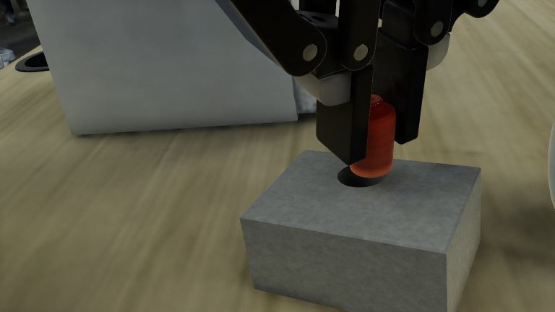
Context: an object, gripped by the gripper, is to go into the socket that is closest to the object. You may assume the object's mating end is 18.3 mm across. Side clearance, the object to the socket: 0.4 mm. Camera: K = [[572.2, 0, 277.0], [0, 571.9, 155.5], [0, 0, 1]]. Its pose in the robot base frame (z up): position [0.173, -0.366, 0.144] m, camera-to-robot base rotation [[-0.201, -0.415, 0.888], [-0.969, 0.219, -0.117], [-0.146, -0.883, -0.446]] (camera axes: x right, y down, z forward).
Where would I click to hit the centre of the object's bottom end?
(371, 166)
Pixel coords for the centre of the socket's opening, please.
(362, 174)
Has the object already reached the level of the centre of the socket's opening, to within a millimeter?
no
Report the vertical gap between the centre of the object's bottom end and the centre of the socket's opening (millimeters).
5.6
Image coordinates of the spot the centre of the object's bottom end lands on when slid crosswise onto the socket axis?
(360, 162)
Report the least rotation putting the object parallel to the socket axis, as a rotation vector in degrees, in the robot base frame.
[-1, 4, 0]
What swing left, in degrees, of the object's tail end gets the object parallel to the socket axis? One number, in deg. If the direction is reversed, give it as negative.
2
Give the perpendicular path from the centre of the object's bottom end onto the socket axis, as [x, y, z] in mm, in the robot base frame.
[5.5, 2.2, 0.0]
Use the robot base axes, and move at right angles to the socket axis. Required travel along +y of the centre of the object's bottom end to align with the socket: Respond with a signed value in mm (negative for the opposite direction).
2.2
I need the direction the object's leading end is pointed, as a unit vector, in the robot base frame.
[0.07, 0.01, -1.00]
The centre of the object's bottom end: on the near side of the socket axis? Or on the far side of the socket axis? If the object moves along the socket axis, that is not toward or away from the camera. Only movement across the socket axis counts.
near side
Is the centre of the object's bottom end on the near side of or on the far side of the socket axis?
near side
